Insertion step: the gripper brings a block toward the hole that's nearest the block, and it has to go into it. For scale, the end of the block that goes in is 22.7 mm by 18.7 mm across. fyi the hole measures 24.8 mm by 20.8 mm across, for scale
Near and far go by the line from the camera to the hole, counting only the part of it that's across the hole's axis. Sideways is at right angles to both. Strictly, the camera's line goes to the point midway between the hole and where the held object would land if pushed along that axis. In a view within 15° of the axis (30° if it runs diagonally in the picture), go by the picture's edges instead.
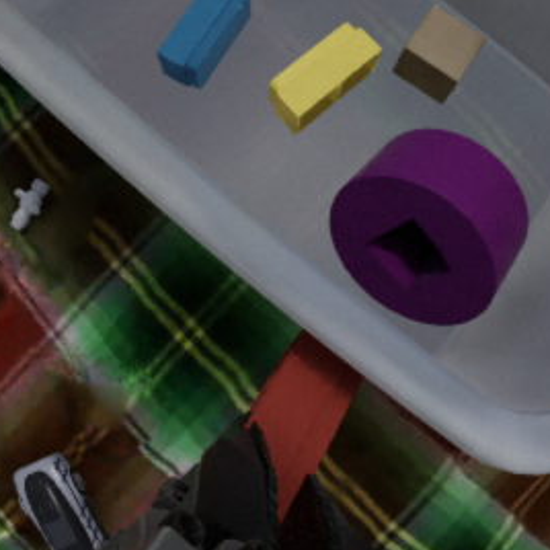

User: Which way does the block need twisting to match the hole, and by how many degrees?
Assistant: Clockwise, 17°
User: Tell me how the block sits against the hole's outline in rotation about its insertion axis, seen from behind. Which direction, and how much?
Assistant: Counterclockwise, 17 degrees
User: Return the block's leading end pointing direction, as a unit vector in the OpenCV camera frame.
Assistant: [0.40, -0.63, 0.66]
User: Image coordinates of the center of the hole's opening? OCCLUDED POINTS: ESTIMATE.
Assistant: [408, 256]
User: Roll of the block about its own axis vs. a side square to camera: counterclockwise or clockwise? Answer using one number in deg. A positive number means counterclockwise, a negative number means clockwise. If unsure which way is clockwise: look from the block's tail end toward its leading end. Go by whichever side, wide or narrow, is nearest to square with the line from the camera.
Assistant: -7
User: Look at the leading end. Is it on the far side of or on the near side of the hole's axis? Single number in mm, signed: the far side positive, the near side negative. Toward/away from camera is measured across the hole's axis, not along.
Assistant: -8
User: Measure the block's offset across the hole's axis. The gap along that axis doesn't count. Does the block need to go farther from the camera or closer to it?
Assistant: Farther from the camera, by 8 mm.
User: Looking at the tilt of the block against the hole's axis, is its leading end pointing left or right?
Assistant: Left
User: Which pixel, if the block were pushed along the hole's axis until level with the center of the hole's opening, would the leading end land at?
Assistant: [416, 241]
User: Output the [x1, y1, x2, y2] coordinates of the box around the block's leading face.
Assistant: [285, 320, 368, 385]
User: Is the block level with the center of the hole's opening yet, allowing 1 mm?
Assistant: No
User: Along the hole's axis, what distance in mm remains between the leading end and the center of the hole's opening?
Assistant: 51 mm
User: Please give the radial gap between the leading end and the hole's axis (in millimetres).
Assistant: 8
